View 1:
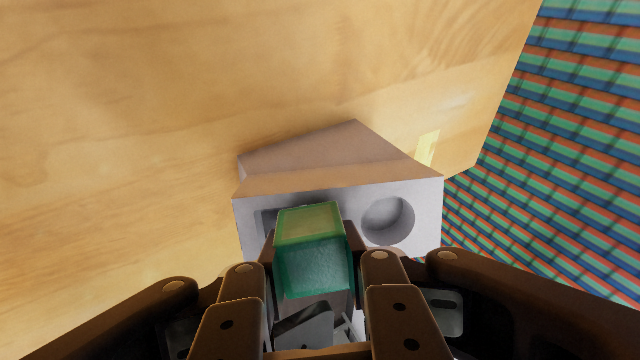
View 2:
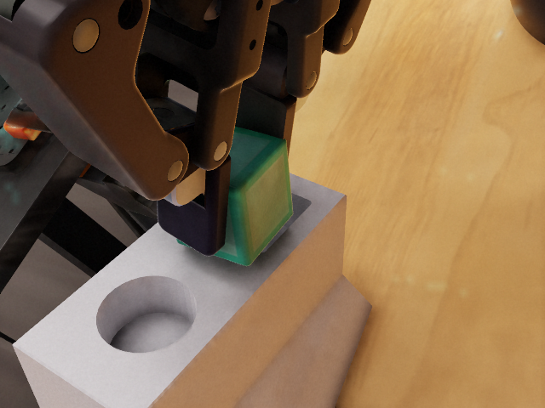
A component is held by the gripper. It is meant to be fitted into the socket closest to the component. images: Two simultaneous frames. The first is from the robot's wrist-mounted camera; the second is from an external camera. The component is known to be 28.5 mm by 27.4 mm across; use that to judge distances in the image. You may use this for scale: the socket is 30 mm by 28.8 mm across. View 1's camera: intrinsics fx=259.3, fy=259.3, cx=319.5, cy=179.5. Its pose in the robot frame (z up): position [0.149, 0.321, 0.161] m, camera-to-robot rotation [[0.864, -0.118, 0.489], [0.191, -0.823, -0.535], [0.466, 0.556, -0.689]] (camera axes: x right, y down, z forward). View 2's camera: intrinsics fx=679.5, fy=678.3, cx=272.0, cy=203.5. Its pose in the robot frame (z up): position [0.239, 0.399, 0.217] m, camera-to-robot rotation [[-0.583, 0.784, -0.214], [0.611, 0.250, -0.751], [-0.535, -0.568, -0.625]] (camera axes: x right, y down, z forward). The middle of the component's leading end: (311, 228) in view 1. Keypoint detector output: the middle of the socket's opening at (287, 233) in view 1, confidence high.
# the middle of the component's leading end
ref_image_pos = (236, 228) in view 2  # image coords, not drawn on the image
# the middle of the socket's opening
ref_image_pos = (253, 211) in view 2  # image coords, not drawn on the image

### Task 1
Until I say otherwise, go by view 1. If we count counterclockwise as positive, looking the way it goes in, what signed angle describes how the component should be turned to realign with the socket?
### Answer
-4°

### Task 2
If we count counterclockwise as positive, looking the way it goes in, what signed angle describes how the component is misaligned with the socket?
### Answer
4°

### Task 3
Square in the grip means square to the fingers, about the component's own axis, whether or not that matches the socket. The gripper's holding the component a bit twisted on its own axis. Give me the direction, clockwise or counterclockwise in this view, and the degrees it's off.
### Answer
Counterclockwise, 5°

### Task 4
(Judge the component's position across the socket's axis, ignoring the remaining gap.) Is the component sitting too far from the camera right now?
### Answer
No

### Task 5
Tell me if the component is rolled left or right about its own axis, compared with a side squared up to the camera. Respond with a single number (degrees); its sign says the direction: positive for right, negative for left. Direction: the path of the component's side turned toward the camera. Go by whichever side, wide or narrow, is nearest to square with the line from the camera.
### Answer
-6

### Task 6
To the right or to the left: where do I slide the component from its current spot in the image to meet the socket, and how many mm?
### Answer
To the left, 12.5 mm

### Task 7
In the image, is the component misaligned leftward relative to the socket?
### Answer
No

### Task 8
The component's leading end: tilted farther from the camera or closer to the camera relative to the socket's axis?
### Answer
Closer

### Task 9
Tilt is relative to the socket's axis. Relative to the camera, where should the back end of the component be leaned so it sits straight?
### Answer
Toward the camera
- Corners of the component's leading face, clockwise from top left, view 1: (277, 209), (336, 199), (343, 245), (289, 255)
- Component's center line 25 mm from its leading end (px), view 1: (314, 262)
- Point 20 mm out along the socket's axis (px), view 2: (250, 163)
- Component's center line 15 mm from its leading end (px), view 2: (230, 191)
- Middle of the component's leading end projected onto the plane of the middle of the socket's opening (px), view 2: (236, 236)
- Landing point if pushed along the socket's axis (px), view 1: (311, 225)

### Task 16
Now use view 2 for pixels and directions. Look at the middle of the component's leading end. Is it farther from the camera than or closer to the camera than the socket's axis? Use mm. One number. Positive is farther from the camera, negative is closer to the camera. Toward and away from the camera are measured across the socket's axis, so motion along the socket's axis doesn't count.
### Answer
-11.8
